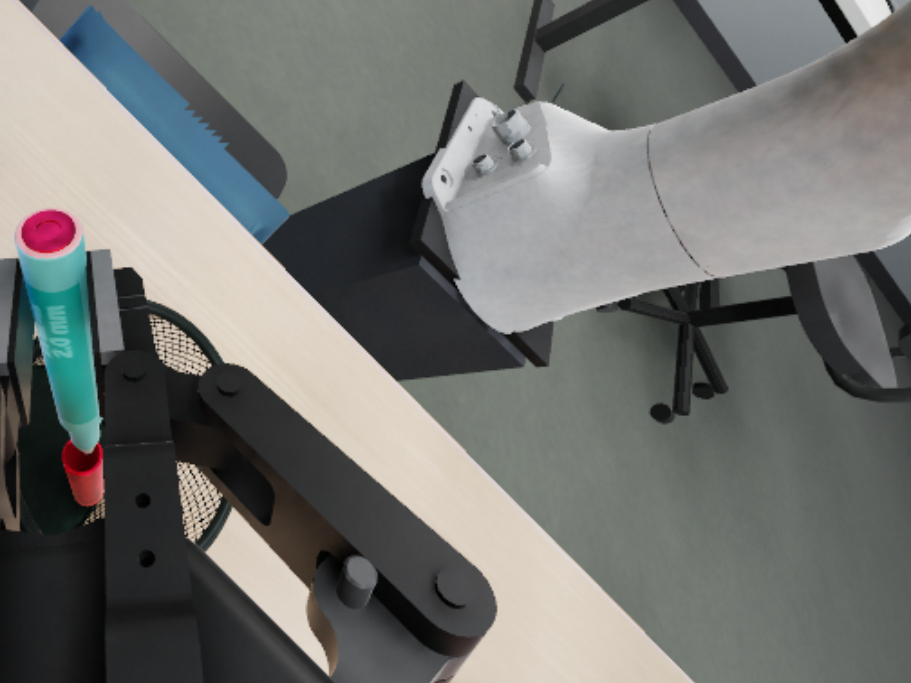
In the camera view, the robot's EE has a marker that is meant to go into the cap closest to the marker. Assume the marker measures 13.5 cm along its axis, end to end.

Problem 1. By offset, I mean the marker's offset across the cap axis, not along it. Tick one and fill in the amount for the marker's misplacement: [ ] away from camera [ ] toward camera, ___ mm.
Toward camera, 2 mm

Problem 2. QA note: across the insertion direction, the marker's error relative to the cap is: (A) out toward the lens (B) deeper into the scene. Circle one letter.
A

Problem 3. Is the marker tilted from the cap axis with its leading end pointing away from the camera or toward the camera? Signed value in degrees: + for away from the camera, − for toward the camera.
0
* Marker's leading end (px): [88, 450]
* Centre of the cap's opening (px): [82, 454]
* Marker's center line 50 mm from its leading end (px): [77, 393]
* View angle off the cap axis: 22°
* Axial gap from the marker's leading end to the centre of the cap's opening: 7 mm
